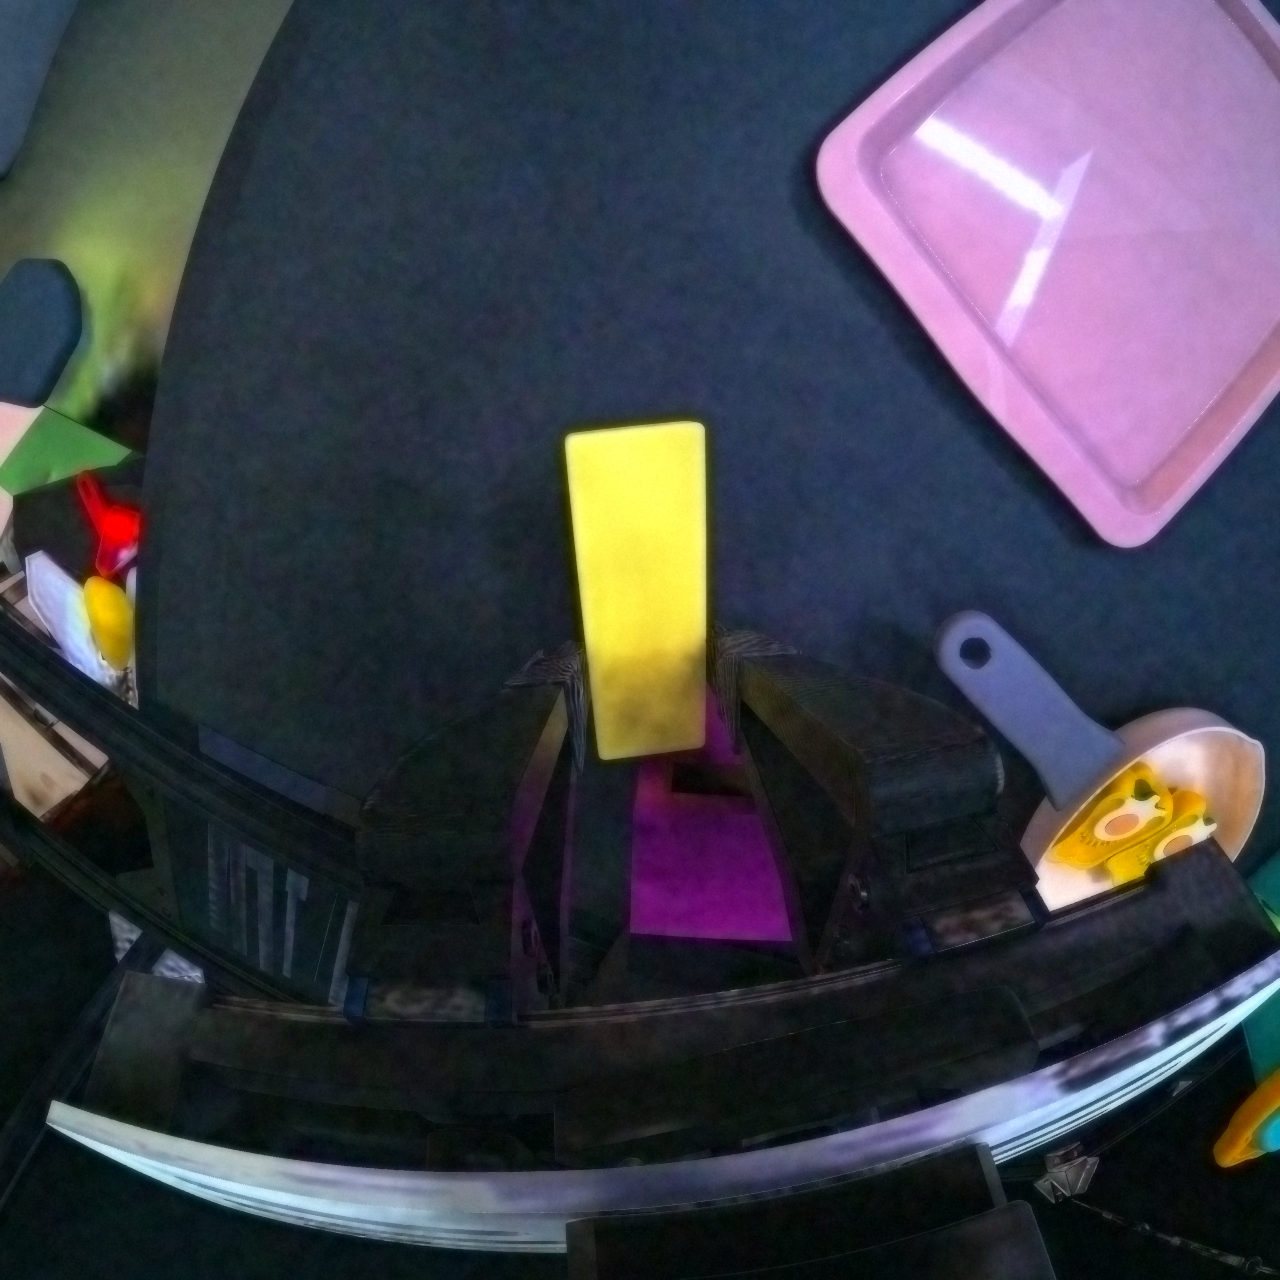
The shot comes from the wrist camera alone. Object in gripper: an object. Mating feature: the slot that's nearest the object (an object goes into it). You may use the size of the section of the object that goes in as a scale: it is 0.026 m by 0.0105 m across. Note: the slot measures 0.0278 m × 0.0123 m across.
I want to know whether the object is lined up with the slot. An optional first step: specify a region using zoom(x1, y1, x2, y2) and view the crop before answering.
zoom(510, 330, 1030, 850)
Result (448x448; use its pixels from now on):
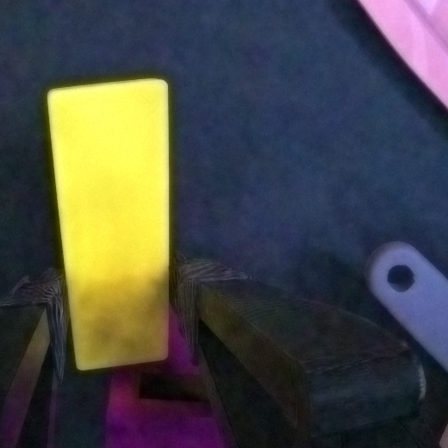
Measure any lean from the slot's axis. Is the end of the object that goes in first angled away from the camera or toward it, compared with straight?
away
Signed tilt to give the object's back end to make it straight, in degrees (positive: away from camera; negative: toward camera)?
+5°
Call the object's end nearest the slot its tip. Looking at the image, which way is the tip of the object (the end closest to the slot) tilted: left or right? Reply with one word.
right
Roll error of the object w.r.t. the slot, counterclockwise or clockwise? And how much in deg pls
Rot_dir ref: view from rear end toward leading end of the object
counterclockwise, 12°
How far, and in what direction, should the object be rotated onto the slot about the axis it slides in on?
12 degrees clockwise
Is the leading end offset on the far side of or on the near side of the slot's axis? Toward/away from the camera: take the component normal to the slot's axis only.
far side
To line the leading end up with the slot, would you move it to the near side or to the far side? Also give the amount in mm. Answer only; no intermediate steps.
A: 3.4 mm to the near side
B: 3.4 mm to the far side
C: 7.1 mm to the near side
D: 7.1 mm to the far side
C
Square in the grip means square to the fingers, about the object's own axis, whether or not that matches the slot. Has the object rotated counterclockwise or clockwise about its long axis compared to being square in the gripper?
counterclockwise
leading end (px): [120, 356]
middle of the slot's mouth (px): [189, 387]
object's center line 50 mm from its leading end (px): [110, 190]
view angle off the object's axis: 52°
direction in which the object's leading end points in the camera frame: [0.06, 0.88, 0.48]
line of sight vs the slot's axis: 54°
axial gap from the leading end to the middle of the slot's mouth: 4.1 mm
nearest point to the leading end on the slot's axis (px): [191, 375]
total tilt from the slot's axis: 7°
